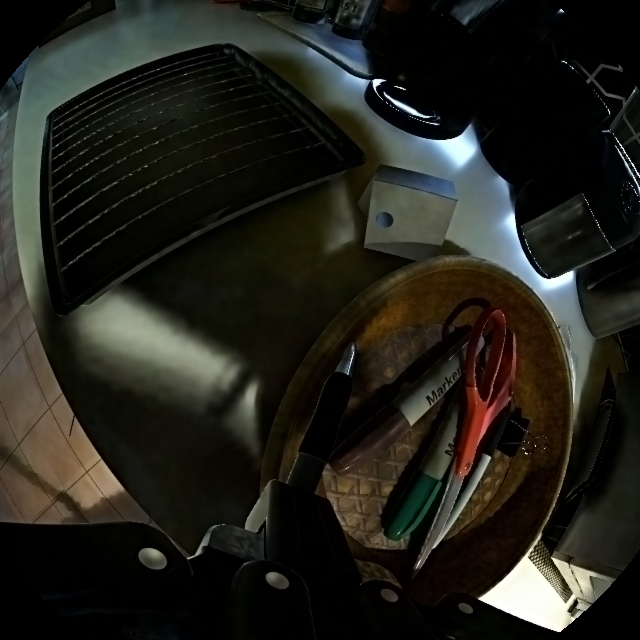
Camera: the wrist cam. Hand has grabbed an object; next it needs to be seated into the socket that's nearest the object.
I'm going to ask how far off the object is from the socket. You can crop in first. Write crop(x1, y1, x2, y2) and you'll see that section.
crop(170, 70, 500, 400)
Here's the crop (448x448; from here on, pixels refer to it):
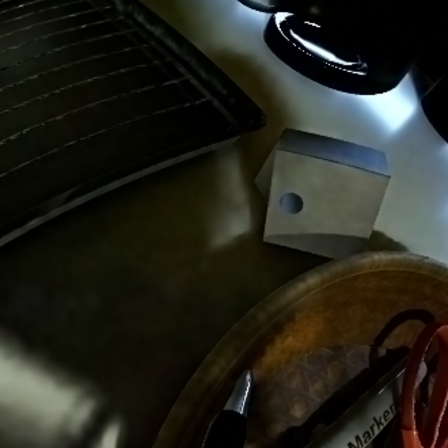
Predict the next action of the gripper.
Move the object 0.0028 m left and 0.0054 m to the near side. Then push it straight in.
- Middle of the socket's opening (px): (291, 203)
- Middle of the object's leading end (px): (249, 372)
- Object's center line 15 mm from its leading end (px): (234, 414)
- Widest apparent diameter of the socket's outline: 24 px
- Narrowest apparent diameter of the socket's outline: 21 px
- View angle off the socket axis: 29°
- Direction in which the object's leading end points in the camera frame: [0.34, -0.74, 0.59]
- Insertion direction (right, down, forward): [0.32, -0.74, 0.59]
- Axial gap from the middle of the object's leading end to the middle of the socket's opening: 0.0928 m
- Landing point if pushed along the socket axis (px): (294, 214)
